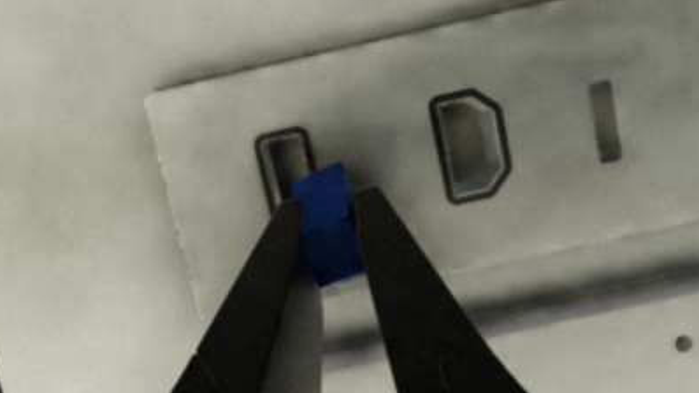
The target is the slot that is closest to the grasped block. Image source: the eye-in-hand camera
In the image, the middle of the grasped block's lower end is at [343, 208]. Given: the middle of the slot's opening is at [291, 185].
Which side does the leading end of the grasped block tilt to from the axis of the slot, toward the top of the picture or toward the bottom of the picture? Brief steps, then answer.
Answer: Leading end at [343, 208]
20 mm back along its center line: [335, 241]
If it were straight, that would be at [349, 233]
The difference has a component of 8.2 px toward the bottom of the picture
At about 5.77 px/mm, that's 8.2 / 5.77 = 1.4 mm
Its tail end leans asin(1.4 / 20) = 4° that way, so its leading end points toward the top of the picture
Answer: up

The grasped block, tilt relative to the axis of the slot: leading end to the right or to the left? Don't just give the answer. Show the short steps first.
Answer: Leading end at [343, 208]
20 mm back along its center line: [335, 241]
If it were straight, that would be at [349, 233]
The difference has a component of 13.5 px to the left
At about 5.94 px/mm, that's 13.5 / 5.94 = 2.3 mm
Its tail end leans asin(2.3 / 20) = 7° that way, so its leading end points to the right
Answer: right

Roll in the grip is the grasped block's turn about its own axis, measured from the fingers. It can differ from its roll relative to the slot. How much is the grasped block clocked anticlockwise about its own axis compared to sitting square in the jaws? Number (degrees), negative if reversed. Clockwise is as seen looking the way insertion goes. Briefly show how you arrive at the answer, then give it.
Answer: Across its leading end, its midline runs from [327, 214] to [358, 202]
Square in the fingers, that would run from [326, 210] to [359, 205]
So it's rolled about 12° anticlockwise
Answer: 12

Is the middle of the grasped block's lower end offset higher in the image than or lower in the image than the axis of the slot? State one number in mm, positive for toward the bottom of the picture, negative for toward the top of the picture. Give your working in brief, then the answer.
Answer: Leading end at [343, 208], slot at [291, 185]
Gap along the axis ≈ 3.0 mm
Pushed straight in, it lands at [342, 205]
Its miss has a component of 19.4 px toward the bottom of the picture
Scale that way ≈ 4.84 px/mm
Offset = 19.4 / 4.84 = 4.0 mm
Answer: 4.0

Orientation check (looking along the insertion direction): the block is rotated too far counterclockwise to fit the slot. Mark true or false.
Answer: True

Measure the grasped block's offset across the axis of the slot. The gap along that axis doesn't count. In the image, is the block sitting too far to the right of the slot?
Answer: Yes
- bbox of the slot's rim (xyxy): [262, 134, 320, 235]
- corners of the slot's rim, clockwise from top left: [262, 143], [299, 134], [320, 227], [284, 235]
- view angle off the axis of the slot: 10 deg
